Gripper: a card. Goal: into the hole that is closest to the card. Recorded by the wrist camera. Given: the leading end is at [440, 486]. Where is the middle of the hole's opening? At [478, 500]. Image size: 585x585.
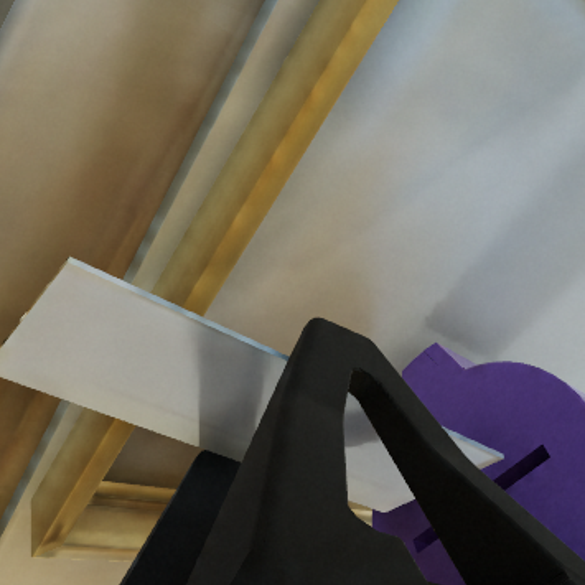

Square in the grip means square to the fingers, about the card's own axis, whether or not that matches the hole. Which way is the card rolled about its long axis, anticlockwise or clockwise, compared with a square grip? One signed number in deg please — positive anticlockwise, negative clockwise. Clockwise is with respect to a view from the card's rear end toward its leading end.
-16

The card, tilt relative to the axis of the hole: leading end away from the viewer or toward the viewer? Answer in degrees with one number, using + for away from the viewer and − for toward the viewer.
-11

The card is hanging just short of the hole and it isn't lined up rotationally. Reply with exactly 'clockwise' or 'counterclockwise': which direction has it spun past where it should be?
clockwise

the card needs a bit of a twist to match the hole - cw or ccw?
ccw

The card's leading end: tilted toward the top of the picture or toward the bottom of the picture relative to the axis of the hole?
down

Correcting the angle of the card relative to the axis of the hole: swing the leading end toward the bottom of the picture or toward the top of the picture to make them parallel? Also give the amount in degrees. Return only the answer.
up, 2°
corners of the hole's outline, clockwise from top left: [412, 540], [543, 443], [550, 457], [417, 554]
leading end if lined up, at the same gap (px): [442, 488]
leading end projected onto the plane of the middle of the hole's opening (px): [476, 498]
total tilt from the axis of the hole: 11°
